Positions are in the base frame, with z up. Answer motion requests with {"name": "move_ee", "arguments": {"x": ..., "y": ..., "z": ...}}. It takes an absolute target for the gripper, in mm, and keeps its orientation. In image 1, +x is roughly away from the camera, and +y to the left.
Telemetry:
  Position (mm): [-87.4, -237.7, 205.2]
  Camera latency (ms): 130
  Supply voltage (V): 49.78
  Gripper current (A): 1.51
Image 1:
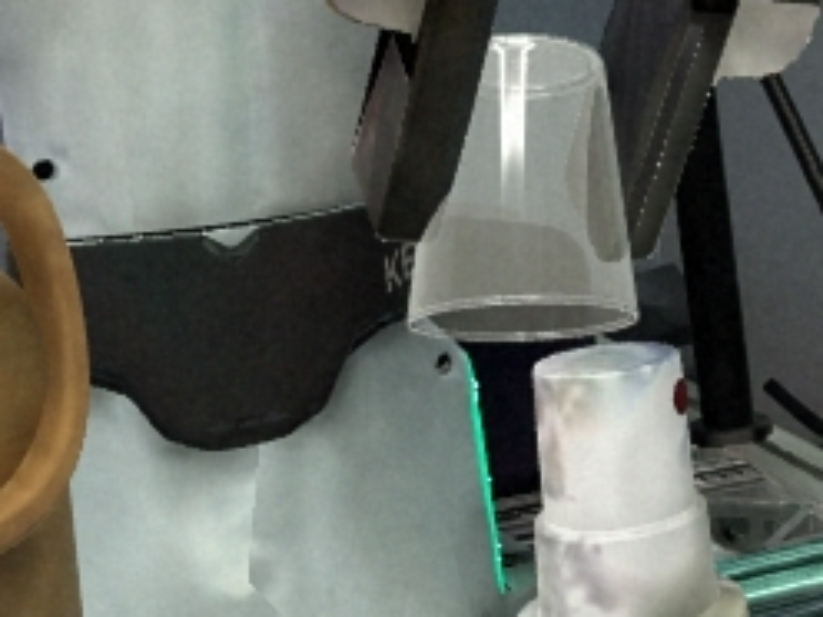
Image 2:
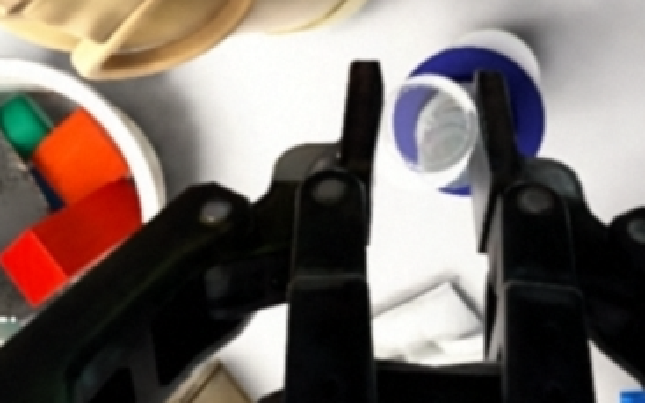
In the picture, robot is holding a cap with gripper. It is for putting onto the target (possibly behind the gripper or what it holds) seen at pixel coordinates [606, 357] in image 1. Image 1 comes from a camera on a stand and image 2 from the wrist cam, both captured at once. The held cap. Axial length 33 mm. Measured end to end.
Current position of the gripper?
[-87.4, -237.7, 205.2]
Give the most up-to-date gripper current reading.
1.51 A
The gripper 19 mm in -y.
{"name": "move_ee", "arguments": {"x": -87.4, "y": -256.7, "z": 205.2}}
